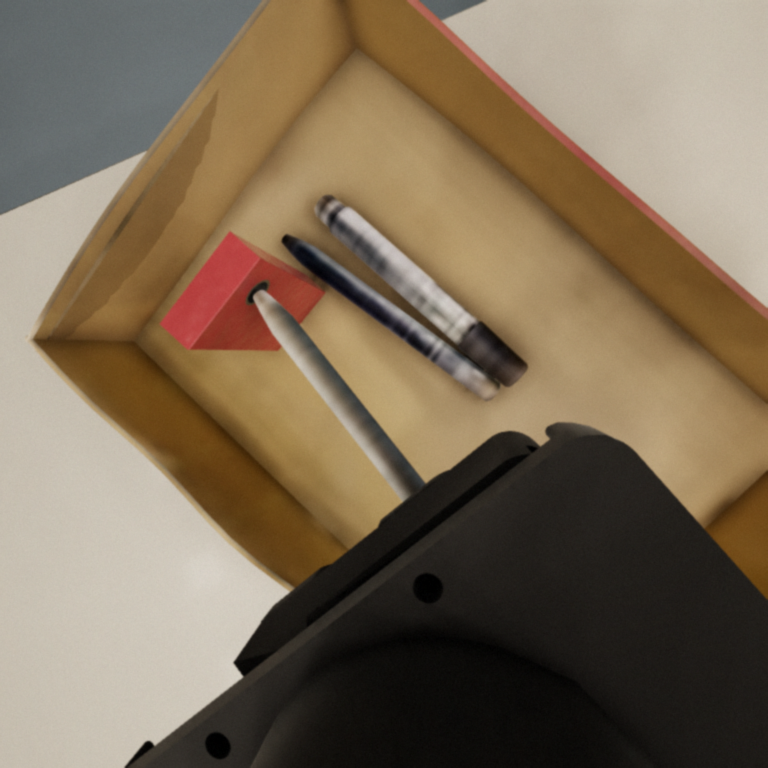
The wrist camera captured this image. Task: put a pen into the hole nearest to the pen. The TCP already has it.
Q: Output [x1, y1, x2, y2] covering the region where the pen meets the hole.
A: [210, 230, 340, 360]
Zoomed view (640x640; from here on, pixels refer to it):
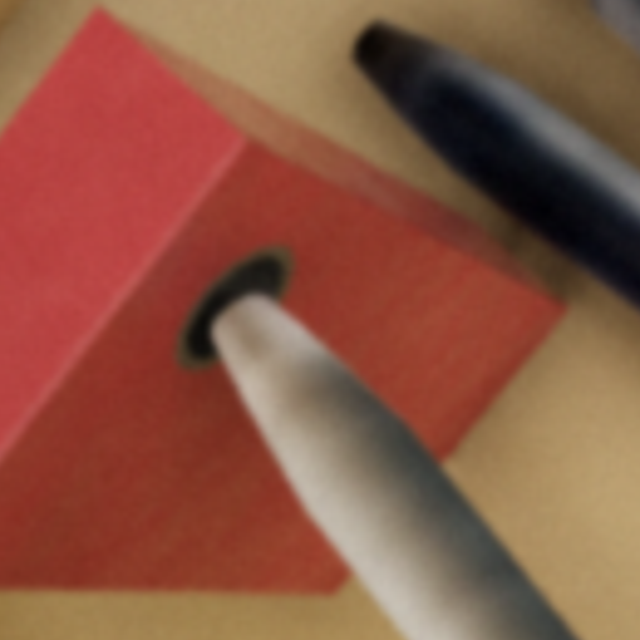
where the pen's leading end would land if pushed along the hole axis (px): (219, 299)
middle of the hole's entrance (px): (235, 308)
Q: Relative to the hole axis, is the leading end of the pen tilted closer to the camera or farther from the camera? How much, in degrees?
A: farther, 7°
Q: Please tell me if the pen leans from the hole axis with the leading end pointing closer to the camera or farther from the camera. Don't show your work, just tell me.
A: farther
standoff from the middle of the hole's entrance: 3 mm
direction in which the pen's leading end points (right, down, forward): [-0.62, -0.76, 0.18]
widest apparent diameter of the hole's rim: 132 px
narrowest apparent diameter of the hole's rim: 55 px
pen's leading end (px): (241, 319)
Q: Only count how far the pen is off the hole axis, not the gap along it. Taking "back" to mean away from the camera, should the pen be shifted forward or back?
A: back
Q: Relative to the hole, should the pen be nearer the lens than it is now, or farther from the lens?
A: Farther
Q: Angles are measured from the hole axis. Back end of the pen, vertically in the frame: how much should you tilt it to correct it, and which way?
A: 9°, up
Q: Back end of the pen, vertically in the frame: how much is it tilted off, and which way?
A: 9°, down
